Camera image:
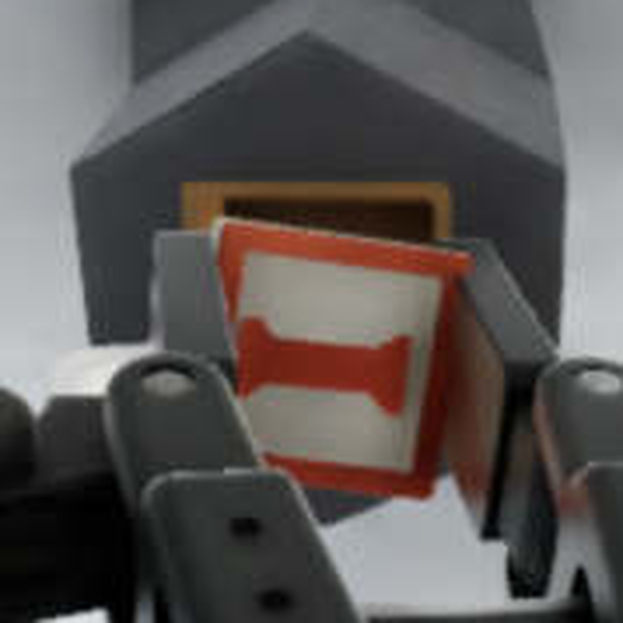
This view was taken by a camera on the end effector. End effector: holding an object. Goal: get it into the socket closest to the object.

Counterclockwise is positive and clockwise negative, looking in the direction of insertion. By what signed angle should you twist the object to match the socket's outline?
+10°

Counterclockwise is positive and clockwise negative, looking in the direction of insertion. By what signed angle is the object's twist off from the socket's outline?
-10°

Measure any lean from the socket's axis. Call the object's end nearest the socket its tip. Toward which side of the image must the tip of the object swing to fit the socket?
Right

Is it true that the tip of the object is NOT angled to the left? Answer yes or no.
no

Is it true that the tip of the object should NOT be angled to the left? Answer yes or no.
yes

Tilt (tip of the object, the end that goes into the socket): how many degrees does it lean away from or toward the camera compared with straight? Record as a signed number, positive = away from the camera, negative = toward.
27°

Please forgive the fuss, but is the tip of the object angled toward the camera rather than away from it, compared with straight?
No

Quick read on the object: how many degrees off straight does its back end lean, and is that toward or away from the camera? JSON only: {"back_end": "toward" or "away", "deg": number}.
{"back_end": "toward", "deg": 27}

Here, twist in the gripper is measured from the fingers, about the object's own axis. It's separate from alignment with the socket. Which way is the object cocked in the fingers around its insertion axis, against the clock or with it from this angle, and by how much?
With the clock, 7°

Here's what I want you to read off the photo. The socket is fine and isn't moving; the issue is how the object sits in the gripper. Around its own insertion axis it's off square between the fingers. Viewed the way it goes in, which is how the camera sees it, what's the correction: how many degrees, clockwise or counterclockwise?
7 degrees counterclockwise
